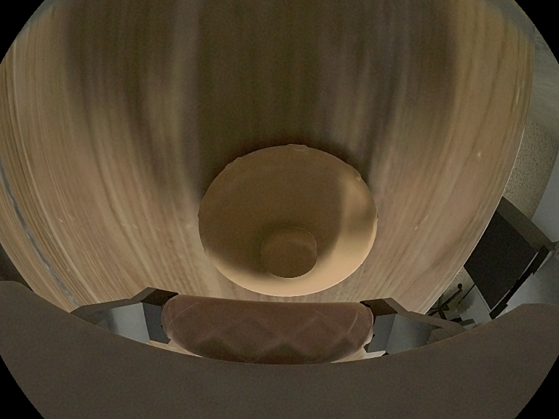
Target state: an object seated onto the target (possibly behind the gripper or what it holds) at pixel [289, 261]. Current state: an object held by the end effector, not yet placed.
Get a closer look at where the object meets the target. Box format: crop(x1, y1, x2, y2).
crop(160, 99, 480, 419)
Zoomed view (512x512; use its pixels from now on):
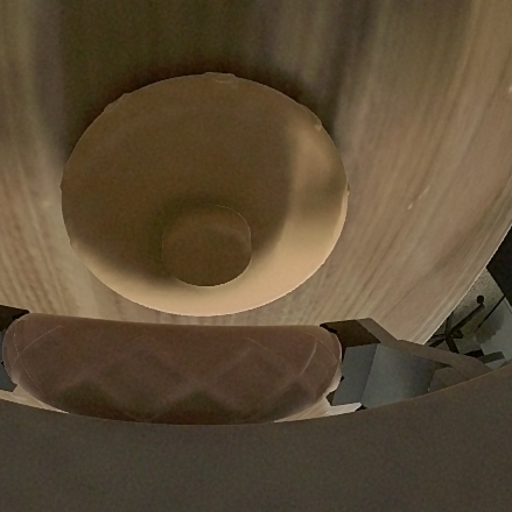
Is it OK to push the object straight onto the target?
Not yet. Swing the object's rear end 32° closer to the camera, pivoting on its leading end. Move the object 8.4 mm right. Then slide it straight on.
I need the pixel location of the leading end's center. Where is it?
[173, 327]
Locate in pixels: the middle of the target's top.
[206, 260]
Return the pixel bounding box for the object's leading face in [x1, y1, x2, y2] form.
[22, 310, 326, 330]
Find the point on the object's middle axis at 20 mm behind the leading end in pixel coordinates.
[170, 408]
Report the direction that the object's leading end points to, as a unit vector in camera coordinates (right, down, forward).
[0.03, -0.90, 0.44]
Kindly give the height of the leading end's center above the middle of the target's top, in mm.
22.9 mm
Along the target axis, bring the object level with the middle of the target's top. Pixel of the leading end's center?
[177, 259]
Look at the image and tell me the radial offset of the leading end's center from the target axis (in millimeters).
8.4 mm
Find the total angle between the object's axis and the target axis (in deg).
32°
